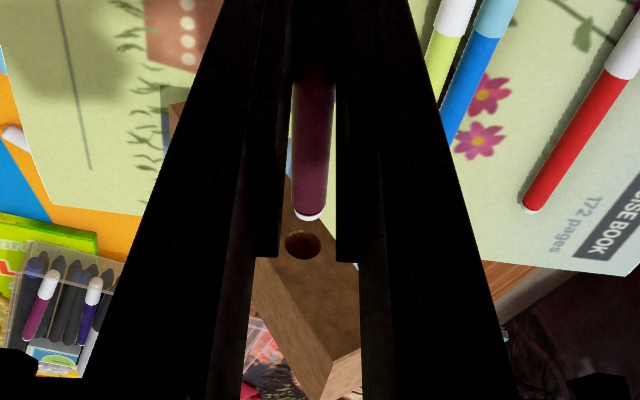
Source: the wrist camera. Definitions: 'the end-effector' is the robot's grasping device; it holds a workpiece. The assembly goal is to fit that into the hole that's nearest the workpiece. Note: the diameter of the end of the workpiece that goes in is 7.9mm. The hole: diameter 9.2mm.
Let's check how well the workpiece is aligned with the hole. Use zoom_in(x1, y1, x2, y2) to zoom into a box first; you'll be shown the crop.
zoom_in(200, 100, 390, 290)
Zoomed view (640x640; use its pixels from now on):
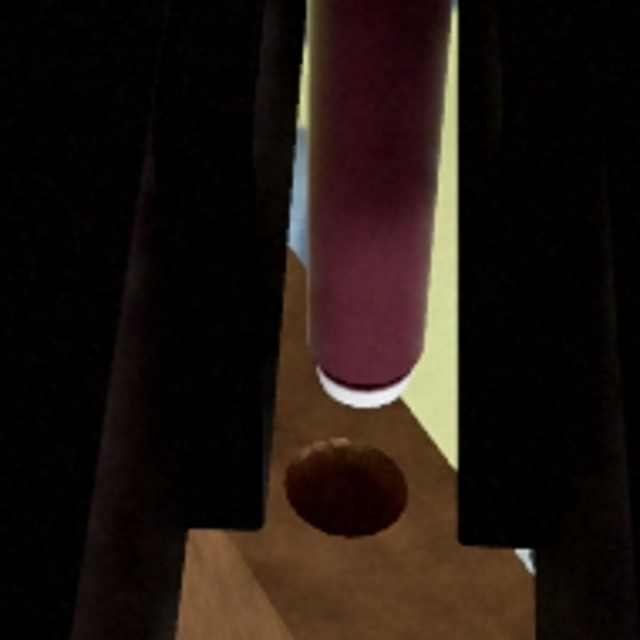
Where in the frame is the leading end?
(364, 382)
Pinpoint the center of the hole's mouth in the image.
(346, 487)
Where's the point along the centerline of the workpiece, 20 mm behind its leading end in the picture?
(373, 183)
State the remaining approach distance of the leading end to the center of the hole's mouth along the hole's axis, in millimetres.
11.8 mm
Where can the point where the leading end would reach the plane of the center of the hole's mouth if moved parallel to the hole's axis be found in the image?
(340, 488)
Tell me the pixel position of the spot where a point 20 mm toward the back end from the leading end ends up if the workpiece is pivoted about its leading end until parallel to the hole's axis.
(412, 167)
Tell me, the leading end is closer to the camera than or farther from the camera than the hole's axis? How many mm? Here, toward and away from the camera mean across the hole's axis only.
0.2 mm closer
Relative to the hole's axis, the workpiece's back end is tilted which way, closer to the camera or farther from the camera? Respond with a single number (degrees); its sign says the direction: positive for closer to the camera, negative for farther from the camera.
5.7
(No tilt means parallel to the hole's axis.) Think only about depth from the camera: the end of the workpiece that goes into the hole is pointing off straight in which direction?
Away from the camera
